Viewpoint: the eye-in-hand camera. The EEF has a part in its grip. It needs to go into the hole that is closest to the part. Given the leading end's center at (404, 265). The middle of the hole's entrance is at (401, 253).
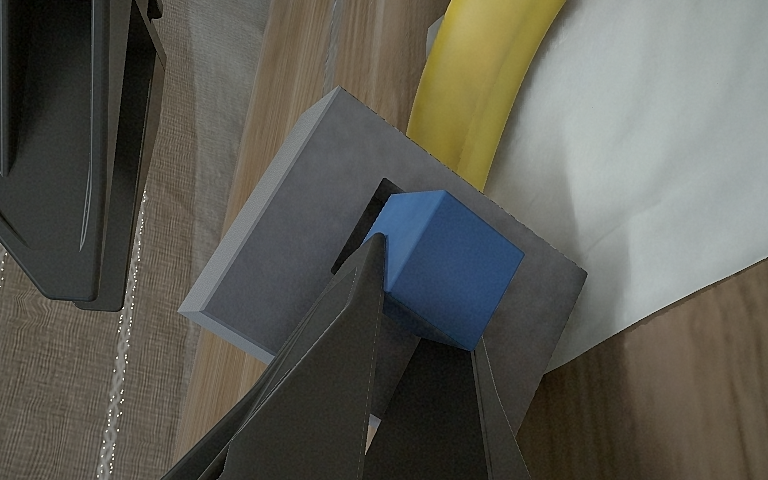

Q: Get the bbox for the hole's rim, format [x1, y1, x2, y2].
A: [329, 176, 468, 331]
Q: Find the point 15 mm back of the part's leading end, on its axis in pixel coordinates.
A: (434, 269)
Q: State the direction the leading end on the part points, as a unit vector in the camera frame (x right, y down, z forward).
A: [-0.44, -0.02, 0.90]
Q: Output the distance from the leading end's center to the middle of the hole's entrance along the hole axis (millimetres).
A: 2.2 mm
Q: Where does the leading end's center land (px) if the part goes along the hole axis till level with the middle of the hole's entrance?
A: (400, 266)
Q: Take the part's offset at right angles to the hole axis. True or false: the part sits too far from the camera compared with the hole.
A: False
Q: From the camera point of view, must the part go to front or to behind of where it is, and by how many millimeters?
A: To behind, 1.0 mm
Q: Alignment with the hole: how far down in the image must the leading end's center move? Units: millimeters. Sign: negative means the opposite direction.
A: -3.0
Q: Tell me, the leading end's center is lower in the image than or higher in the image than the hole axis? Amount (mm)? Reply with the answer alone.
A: lower, 3.0 mm
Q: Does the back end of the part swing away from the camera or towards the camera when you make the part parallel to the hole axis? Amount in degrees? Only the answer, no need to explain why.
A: towards, 0.8°
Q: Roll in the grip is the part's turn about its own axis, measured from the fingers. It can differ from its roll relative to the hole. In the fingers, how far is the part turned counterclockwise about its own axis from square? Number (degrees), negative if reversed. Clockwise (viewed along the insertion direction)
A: -0.6
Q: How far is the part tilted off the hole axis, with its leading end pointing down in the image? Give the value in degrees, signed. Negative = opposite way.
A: -6.3
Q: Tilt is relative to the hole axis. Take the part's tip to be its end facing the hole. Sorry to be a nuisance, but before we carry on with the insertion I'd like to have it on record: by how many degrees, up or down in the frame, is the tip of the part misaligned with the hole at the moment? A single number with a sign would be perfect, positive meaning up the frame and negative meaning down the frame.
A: +6.3°
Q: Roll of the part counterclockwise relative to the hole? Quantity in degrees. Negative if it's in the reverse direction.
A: 0.0
